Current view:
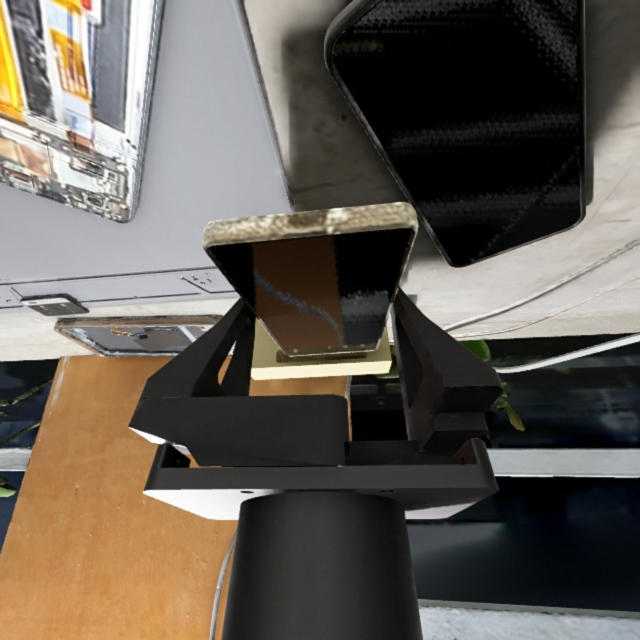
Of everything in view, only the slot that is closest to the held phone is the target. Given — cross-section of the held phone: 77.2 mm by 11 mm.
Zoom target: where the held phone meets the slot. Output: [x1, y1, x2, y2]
[150, 70, 510, 430]
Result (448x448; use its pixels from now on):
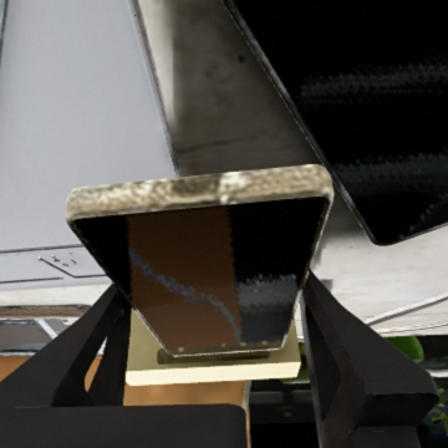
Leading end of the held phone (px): (225, 346)
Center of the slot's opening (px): (213, 353)
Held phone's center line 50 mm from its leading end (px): (221, 322)
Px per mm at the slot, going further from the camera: 1.3
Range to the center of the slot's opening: 27.5 cm
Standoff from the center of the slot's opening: 8 mm
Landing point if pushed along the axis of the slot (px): (226, 350)
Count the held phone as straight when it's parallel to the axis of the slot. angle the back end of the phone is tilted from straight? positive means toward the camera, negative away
+8°
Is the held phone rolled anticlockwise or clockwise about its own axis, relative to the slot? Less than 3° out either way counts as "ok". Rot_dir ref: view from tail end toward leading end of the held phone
ok
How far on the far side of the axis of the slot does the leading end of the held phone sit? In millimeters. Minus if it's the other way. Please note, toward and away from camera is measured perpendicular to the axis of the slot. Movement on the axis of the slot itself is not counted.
0
